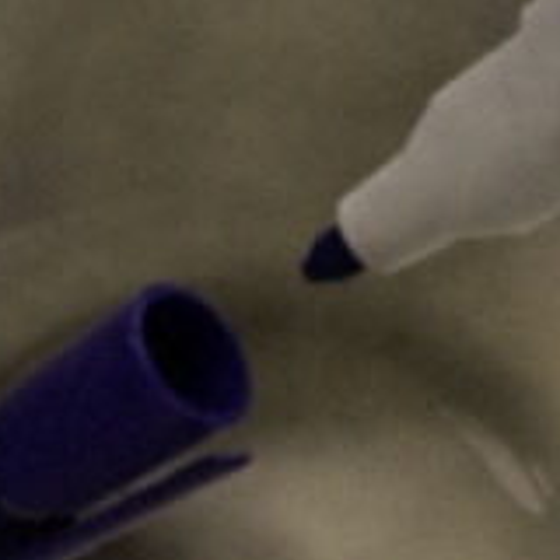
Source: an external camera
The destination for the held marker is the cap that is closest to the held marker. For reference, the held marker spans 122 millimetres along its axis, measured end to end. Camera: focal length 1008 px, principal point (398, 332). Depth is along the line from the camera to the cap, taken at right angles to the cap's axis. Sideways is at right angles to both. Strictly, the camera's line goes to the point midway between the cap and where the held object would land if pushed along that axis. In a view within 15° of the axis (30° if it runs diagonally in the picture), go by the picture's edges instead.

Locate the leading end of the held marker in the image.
(305, 275)
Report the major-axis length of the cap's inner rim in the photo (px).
136 px
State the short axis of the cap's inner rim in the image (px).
81 px
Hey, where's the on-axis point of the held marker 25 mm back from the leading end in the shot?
(543, 122)
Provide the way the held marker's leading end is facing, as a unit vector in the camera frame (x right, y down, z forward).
[-0.74, 0.42, 0.52]
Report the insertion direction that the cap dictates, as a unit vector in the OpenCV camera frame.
[-0.78, 0.46, 0.43]
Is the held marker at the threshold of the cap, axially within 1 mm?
No
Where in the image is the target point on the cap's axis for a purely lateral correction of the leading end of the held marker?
(325, 268)
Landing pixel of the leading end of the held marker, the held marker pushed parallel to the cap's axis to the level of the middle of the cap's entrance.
(171, 363)
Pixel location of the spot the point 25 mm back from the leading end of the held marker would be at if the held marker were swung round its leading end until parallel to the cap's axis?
(549, 115)
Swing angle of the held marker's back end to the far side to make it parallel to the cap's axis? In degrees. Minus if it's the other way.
+6
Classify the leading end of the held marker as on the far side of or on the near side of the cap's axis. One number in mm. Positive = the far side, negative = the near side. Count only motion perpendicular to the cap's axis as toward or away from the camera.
-4.0
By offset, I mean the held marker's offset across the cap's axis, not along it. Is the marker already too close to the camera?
Yes
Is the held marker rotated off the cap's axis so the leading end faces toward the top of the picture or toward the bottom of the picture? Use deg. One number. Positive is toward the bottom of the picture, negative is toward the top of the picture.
0
